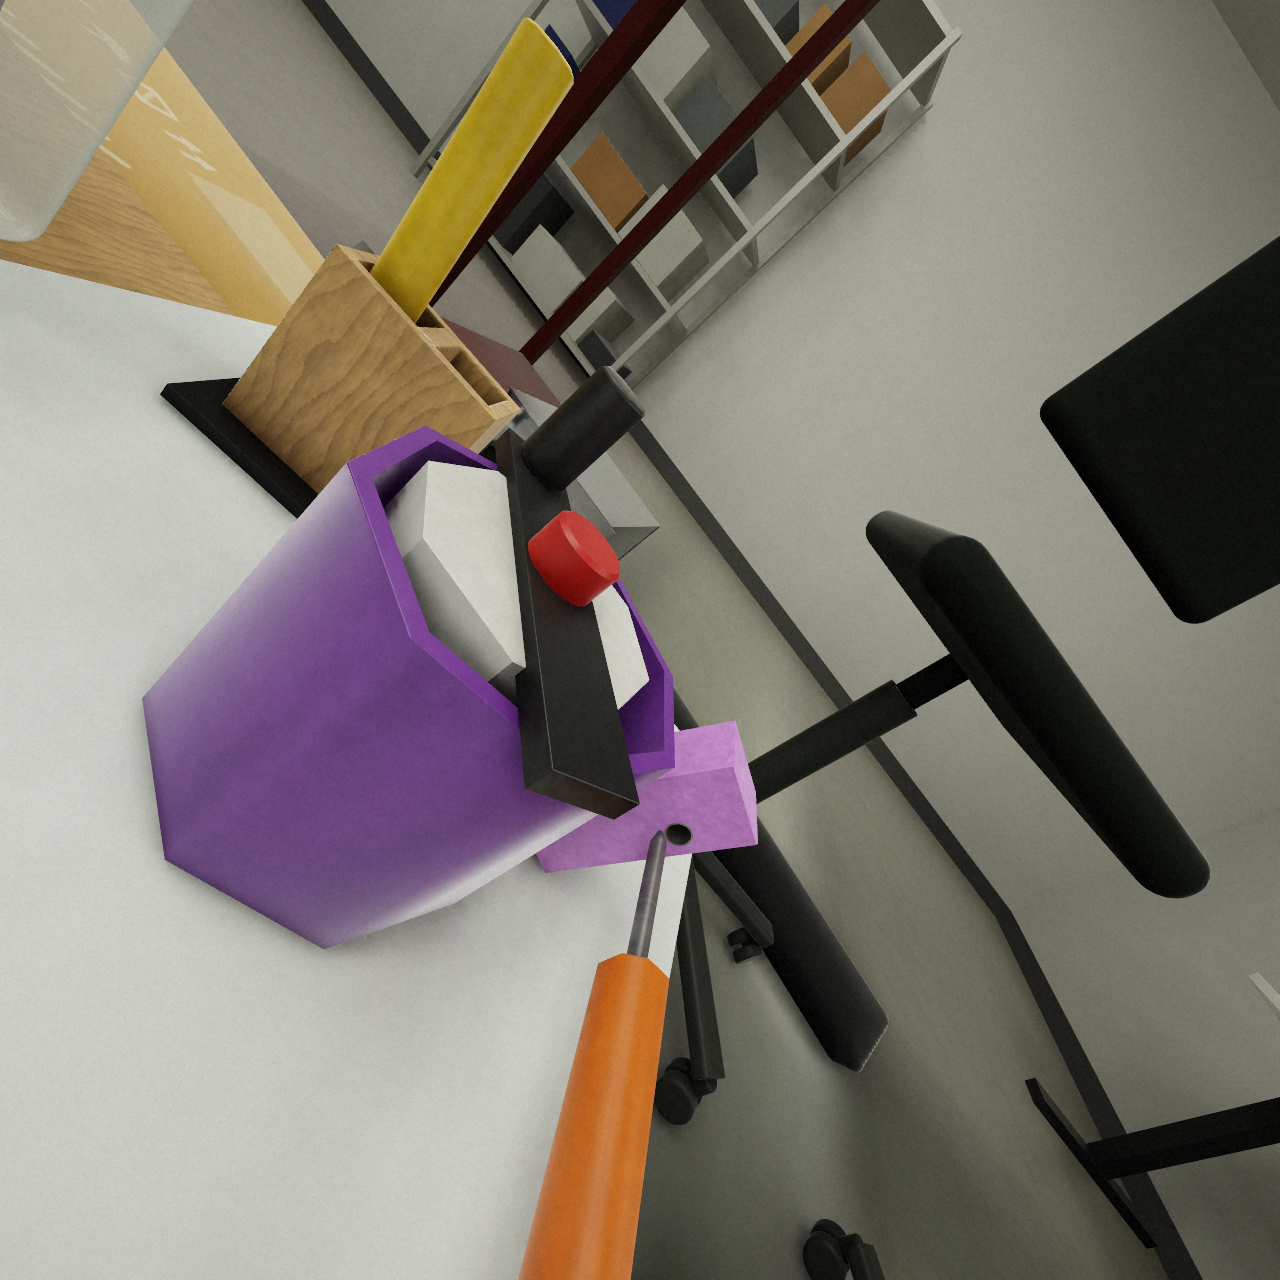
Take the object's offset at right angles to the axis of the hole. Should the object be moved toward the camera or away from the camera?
away from the camera
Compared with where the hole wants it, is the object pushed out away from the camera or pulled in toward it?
Pulled in
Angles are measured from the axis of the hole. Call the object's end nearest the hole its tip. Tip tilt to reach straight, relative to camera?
4° away from the camera.
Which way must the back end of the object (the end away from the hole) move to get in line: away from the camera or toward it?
Toward it
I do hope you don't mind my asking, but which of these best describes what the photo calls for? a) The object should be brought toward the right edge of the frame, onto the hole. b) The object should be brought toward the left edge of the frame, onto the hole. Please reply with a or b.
a
